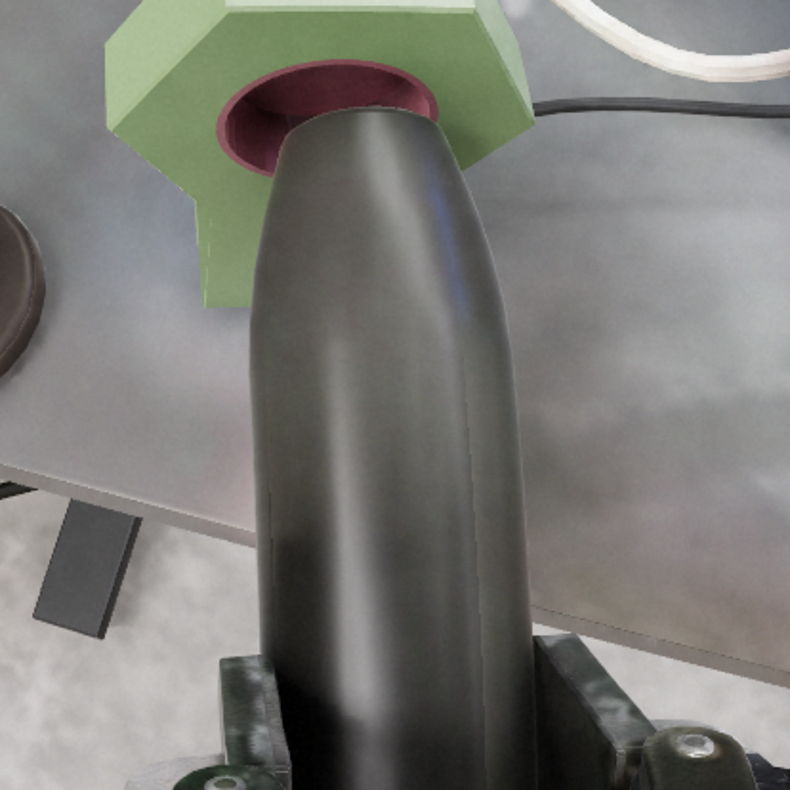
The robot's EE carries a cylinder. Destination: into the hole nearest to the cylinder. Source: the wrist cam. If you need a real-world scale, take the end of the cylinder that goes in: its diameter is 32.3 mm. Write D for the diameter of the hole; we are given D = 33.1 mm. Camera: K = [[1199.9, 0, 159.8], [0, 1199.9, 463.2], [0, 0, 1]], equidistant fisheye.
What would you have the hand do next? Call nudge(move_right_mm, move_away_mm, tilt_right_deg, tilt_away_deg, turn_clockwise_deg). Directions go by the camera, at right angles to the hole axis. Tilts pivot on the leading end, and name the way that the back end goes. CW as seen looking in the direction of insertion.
nudge(-5.1, 2.3, 2, -9, 0)
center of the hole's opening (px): (327, 125)
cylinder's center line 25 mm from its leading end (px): (375, 291)
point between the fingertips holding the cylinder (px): (395, 708)
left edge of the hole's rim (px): (223, 138)
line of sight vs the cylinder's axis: 67.7 degrees
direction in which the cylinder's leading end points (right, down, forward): [-0.04, -0.99, 0.12]
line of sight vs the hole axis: 58.0 degrees
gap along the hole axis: 4.0 mm
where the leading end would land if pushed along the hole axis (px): (358, 113)
